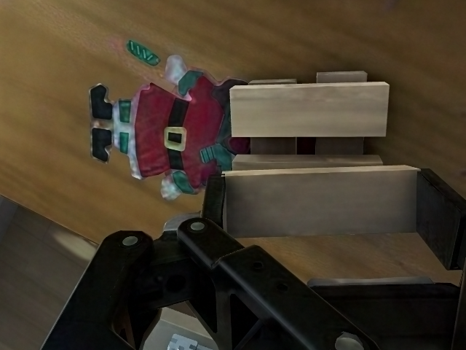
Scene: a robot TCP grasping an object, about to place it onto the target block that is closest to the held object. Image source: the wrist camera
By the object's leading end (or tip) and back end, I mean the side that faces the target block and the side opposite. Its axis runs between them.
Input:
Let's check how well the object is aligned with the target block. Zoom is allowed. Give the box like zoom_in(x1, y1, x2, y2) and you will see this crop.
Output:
zoom_in(186, 40, 466, 320)
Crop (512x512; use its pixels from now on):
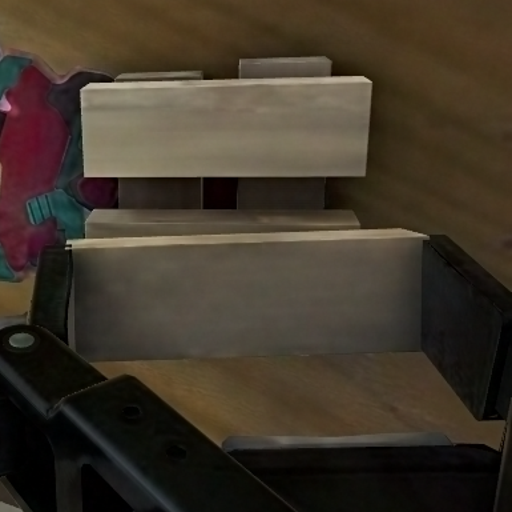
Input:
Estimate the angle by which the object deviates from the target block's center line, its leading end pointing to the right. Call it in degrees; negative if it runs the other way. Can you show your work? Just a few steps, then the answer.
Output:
Leading end at (234, 287)
10 mm back along its center line: (243, 296)
If it were straight, that would be at (234, 304)
The difference has a component of 8.5 px to the right
At about 4.76 px/mm, that's 8.5 / 4.76 = 1.8 mm
Its back end leans asin(1.8 / 10) = 10° that way, so its leading end points to the left
Answer: -10
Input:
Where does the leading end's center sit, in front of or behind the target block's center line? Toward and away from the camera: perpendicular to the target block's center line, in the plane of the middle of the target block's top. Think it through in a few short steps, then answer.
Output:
Leading end at (234, 287), target block at (217, 265)
Gap along the axis ≈ 40.1 mm
Pushed straight on, it lands at (233, 234)
Its miss has a component of 30.8 px toward the viewer
Scale that way ≈ 3.4 px/mm
Offset = 30.8 / 3.4 = 9.1 mm
Answer: in front
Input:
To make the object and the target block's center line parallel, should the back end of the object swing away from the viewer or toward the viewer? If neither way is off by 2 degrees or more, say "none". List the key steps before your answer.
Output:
Leading end at (234, 287)
10 mm back along its center line: (243, 296)
If it were straight, that would be at (234, 304)
The difference has a component of 8.1 px toward the viewer
At about 4.34 px/mm, that's 8.1 / 4.34 = 1.9 mm
Its back end leans asin(1.9 / 10) = 11° that way, so its leading end points away from the viewer
Answer: away
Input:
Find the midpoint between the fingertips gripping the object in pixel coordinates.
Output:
(233, 263)
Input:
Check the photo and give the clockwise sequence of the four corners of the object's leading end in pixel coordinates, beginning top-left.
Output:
(66, 239), (401, 228), (399, 334), (70, 345)
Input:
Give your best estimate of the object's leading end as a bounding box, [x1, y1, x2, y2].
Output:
[66, 228, 401, 345]
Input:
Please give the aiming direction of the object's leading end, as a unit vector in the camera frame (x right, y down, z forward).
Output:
[0.01, -0.13, 0.99]
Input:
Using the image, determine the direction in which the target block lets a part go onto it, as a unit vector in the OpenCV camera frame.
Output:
[0.18, -0.31, 0.93]
